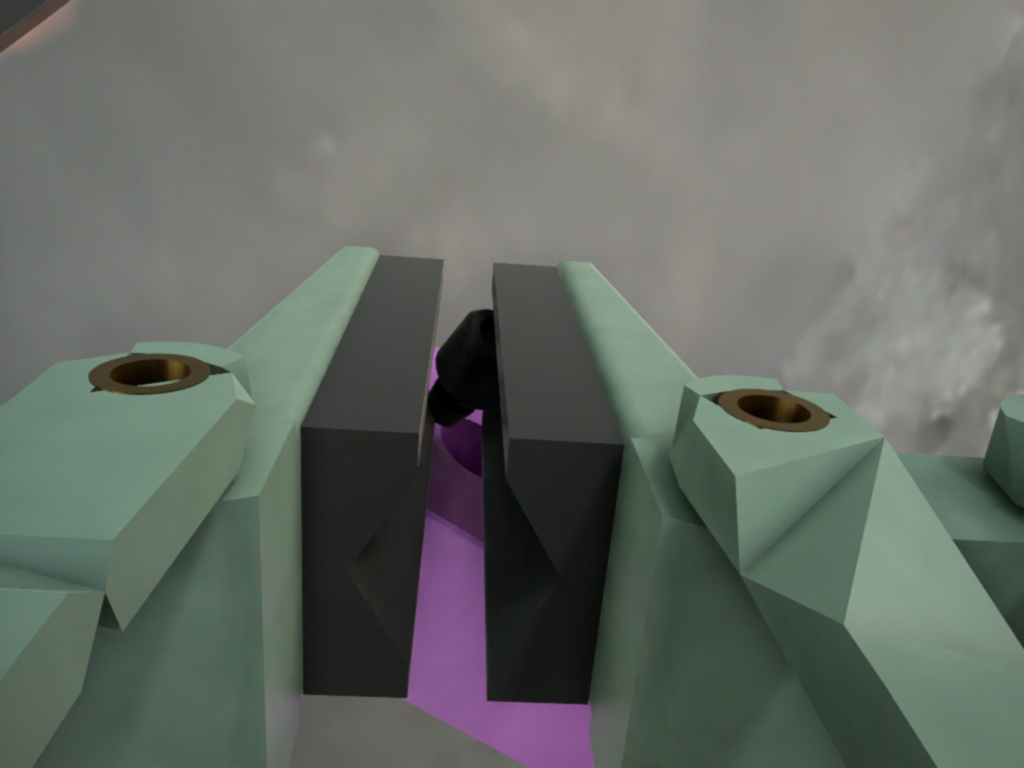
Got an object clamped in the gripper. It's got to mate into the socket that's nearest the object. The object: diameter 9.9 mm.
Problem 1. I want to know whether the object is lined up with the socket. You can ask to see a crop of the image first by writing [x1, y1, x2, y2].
[280, 310, 550, 580]
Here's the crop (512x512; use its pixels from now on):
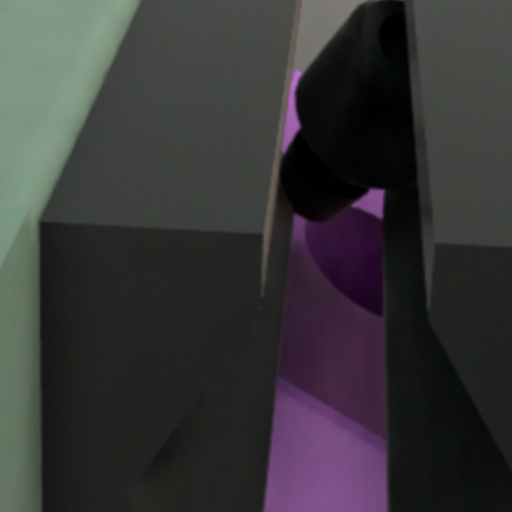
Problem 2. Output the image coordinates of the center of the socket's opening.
(372, 261)
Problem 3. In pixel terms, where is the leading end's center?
(304, 193)
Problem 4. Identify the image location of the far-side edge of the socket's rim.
(395, 228)
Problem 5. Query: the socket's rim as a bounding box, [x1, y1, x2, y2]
[304, 203, 438, 322]
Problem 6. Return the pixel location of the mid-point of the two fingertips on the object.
(347, 79)
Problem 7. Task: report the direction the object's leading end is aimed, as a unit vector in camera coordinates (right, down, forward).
[-0.55, 0.59, 0.59]
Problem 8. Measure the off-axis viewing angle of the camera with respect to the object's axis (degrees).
49.4
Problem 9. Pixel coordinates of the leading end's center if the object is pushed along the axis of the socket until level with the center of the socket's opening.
(278, 227)
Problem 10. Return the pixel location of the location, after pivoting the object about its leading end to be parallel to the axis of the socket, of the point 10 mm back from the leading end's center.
(389, 83)
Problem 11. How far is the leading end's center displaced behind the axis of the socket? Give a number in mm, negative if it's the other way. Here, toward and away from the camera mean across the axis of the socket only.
-4
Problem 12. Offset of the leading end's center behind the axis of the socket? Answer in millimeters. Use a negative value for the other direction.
-4
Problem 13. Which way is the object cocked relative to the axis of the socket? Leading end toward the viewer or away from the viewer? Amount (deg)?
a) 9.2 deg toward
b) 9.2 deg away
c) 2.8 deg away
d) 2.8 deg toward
b
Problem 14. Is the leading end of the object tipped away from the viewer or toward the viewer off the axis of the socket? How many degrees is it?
9.2 deg away
